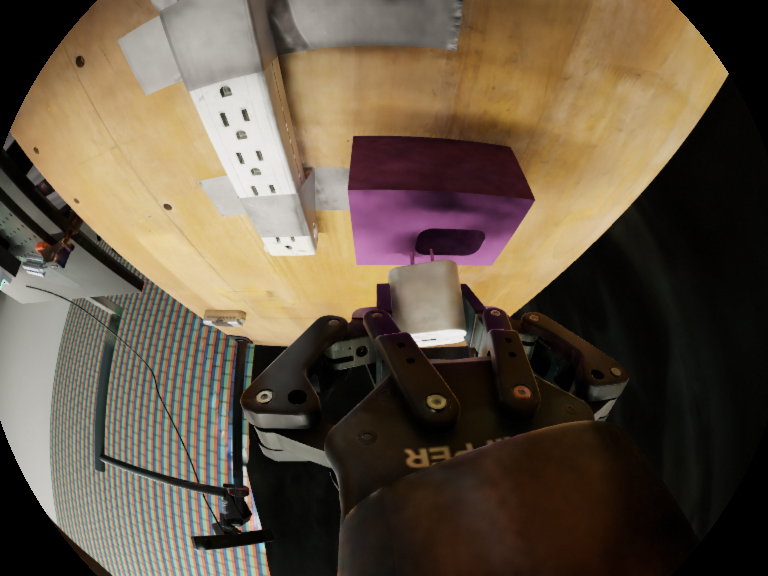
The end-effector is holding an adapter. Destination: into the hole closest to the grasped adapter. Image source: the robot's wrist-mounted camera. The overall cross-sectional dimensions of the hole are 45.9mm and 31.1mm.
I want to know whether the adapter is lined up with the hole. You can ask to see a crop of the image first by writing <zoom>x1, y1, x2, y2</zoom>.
<zoom>290, 170, 520, 400</zoom>
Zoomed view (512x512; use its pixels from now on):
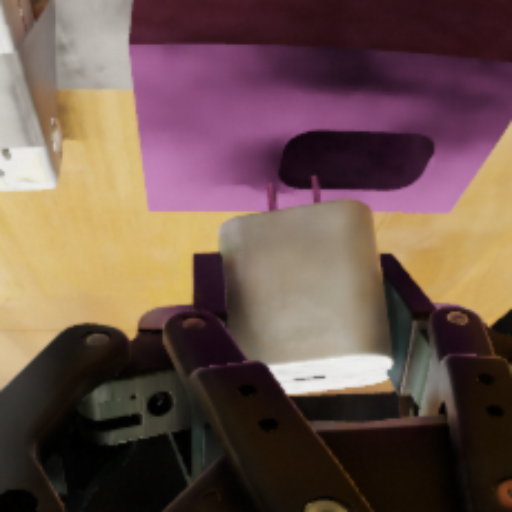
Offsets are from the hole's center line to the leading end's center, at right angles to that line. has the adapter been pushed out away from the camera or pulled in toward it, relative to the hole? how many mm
pulled in toward the camera, 6.4 mm
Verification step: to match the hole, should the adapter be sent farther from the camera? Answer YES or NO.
YES
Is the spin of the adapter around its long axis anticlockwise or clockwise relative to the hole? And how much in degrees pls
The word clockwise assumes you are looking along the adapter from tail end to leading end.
Anticlockwise, 18.9 deg
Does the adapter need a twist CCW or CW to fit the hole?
It needs an 18.9° twist CW.
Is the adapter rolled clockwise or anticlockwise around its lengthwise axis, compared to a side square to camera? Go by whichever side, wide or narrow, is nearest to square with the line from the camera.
Anticlockwise
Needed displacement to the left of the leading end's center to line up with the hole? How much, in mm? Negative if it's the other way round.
-19.2
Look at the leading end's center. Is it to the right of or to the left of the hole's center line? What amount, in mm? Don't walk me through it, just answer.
Left, 19.2 mm
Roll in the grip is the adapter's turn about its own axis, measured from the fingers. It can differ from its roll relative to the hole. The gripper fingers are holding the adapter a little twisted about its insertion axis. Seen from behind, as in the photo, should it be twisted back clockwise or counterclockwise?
Clockwise
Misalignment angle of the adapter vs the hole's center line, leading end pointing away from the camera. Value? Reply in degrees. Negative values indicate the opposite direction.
+1.4
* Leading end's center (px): (293, 182)
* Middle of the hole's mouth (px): (356, 162)
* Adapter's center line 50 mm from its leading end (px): (307, 349)
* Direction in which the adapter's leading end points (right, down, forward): [-0.01, -0.89, 0.45]
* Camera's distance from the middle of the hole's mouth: 18.9 cm
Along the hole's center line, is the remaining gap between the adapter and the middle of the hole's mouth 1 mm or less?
No
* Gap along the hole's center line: 8.2 mm
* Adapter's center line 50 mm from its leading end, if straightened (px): (307, 351)
